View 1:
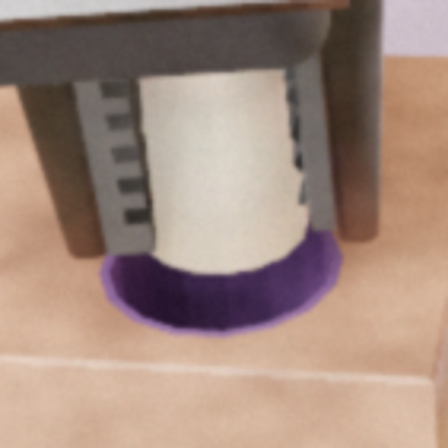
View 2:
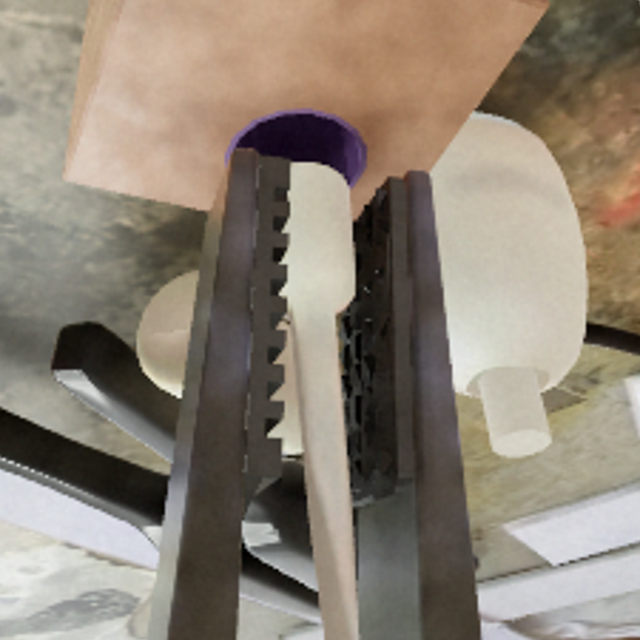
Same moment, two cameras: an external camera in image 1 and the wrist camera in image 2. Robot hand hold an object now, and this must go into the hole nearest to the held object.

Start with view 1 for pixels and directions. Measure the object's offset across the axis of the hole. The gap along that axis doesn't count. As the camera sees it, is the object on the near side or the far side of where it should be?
the near side
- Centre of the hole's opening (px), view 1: [221, 265]
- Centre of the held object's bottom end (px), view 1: [224, 227]
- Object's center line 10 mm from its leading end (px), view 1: [215, 128]
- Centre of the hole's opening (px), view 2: [296, 161]
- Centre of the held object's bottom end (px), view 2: [300, 196]
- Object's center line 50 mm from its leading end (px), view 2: [331, 536]
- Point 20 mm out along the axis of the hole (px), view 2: [305, 269]
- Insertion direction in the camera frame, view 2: [-0.08, -0.73, 0.68]
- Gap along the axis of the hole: 5 mm
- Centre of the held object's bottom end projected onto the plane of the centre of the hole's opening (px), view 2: [298, 170]
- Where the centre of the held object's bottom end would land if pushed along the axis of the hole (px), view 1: [228, 277]
